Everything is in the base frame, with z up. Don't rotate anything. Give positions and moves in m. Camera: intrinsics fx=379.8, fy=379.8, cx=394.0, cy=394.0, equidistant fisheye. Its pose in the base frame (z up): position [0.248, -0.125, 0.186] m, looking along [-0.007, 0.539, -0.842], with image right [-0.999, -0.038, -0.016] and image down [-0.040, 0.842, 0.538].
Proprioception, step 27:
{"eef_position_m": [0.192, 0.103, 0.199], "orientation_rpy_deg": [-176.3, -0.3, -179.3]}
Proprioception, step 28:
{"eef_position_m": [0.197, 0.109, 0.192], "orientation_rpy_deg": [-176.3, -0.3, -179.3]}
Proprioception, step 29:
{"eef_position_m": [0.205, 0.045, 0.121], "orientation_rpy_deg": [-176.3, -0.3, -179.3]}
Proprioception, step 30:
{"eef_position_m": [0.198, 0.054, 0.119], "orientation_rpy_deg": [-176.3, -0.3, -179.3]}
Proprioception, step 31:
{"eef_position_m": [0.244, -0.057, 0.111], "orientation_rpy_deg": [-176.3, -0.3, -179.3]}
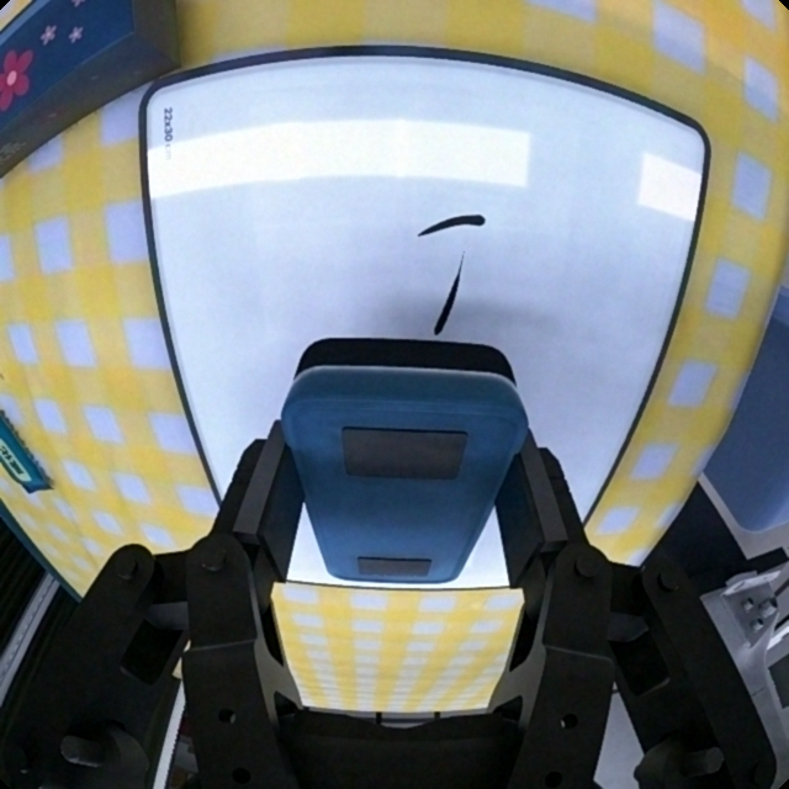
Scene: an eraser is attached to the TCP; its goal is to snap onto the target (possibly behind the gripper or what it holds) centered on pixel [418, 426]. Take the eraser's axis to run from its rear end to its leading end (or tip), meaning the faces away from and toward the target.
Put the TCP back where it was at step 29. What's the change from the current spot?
[-0.039, 0.102, 0.010]
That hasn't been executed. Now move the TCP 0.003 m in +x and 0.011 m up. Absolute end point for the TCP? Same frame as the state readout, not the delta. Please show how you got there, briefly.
Now at [0.244, -0.057, 0.111]
Move by [0.003, 0.000, 0.011]
x: 0.244 + 0.003 = 0.247
y: -0.057 + 0.000 = -0.057
z: 0.111 + 0.011 = 0.122
=> [0.247, -0.057, 0.122]
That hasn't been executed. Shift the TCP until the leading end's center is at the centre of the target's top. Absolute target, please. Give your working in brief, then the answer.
Now at [0.244, -0.057, 0.111]
Move by [-0.009, 0.011, -0.040]
x: 0.244 - 0.009 = 0.235
y: -0.057 + 0.011 = -0.046
z: 0.111 - 0.040 = 0.071
=> [0.235, -0.046, 0.071]
